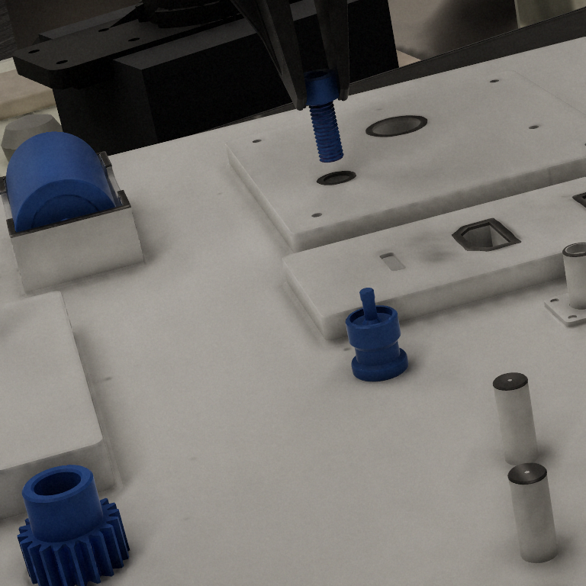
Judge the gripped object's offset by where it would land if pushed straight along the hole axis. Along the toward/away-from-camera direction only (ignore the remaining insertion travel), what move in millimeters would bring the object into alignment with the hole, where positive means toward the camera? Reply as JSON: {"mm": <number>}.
{"mm": 1.7}
